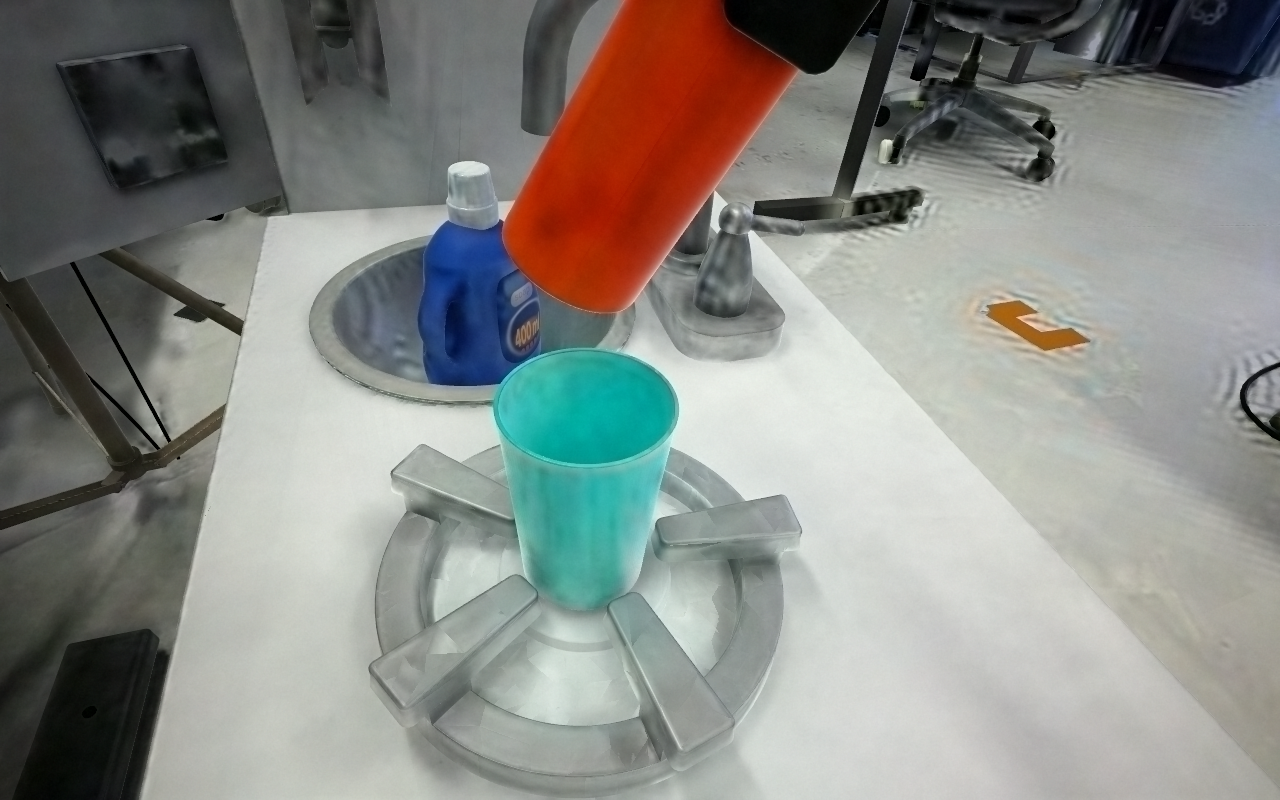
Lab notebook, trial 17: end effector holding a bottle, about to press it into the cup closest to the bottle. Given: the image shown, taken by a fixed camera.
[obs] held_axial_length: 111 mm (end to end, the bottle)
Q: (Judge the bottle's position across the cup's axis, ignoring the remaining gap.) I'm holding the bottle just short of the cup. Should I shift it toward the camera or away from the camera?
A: I should shift it toward the camera.
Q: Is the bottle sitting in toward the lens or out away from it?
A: out
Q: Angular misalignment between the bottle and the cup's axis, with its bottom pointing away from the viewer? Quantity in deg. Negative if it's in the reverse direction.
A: 4
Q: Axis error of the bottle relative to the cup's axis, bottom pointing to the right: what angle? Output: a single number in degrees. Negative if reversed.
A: -26
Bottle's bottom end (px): [569, 263]
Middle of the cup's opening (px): [587, 401]
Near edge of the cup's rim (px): [587, 464]
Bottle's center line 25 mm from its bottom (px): [620, 177]
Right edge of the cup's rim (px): [674, 403]
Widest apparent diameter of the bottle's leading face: 151 px
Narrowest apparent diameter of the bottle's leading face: 73 px
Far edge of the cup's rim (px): [587, 349]
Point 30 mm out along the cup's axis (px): [590, 304]
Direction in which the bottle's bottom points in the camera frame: [-0.51, 0.64, 0.58]
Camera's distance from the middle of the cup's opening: 17.7 cm
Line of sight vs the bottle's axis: 61 degrees
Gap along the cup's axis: 35 mm
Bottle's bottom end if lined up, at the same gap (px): [591, 284]
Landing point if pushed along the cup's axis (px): [568, 378]
